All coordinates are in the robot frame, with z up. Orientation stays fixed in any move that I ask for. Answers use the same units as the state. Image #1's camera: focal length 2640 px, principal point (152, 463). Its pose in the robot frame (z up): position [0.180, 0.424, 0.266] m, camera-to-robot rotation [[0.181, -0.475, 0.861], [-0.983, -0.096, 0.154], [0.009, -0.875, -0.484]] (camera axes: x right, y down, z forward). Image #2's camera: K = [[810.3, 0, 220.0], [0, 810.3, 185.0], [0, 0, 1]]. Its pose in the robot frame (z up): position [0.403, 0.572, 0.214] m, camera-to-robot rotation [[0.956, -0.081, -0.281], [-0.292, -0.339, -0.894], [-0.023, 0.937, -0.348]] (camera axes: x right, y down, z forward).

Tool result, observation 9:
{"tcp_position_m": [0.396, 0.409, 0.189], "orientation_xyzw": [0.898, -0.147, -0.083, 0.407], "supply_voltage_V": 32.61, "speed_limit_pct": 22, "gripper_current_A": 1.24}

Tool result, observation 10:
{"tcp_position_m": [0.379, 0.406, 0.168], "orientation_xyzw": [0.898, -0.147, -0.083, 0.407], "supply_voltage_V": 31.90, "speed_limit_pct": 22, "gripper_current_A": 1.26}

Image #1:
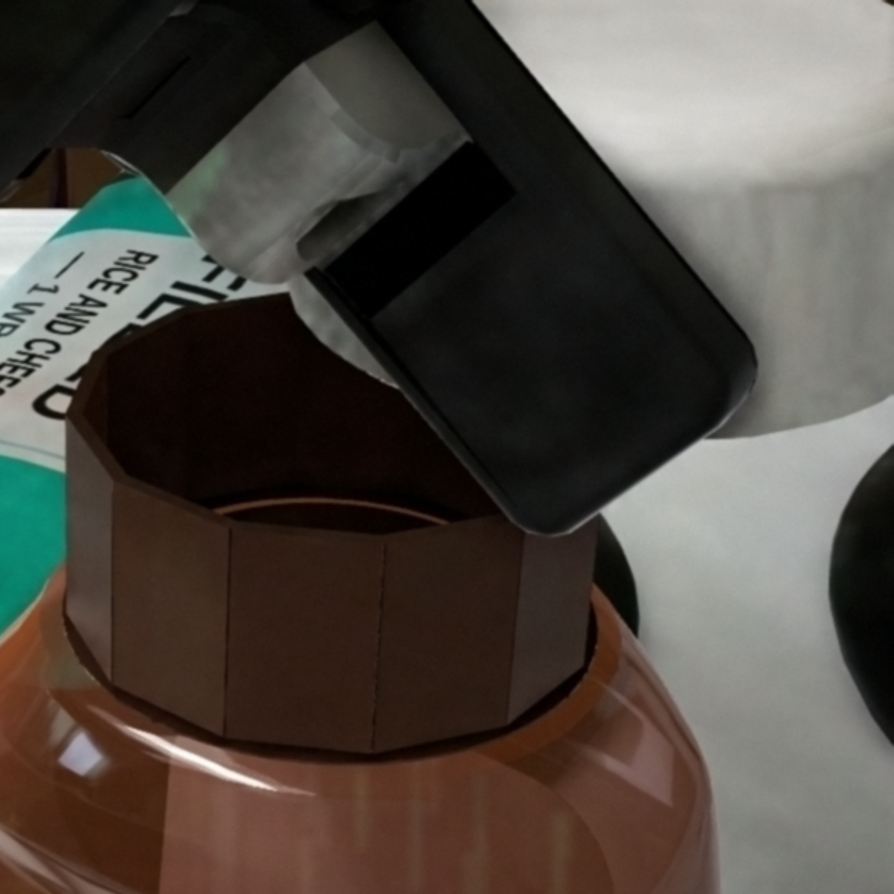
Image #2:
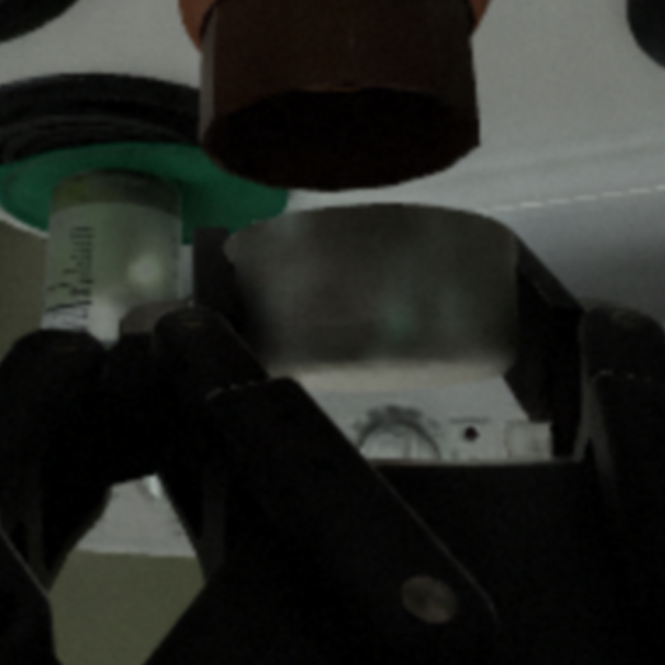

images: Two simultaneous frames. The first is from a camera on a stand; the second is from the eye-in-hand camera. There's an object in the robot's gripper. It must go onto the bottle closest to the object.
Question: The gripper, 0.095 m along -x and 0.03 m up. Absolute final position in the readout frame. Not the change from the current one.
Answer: [0.284, 0.406, 0.198]
